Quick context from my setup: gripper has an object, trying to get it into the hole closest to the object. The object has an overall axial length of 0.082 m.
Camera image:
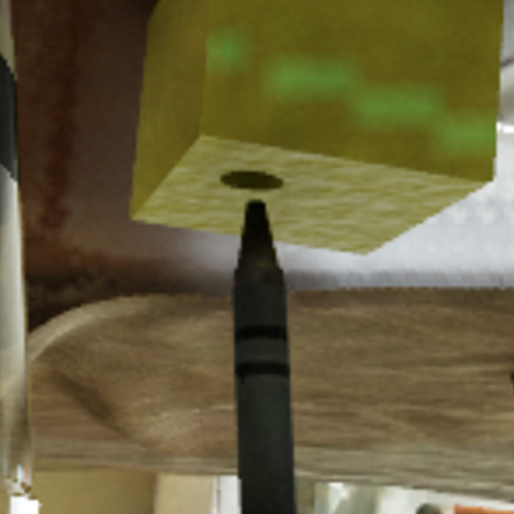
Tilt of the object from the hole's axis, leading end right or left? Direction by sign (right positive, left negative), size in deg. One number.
-6.3
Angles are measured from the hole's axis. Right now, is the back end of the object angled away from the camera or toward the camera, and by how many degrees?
Toward the camera, 8.4 degrees
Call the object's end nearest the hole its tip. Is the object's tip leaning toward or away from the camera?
It's leaning away from the camera.
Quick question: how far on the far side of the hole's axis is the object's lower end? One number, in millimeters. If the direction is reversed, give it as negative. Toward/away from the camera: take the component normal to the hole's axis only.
1.7
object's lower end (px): (255,199)
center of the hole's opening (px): (252,181)
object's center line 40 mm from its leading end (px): (265,452)
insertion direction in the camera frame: [0.10, -0.98, 0.15]
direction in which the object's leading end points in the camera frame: [0.00, -0.95, 0.30]
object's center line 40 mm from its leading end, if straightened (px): (234,458)
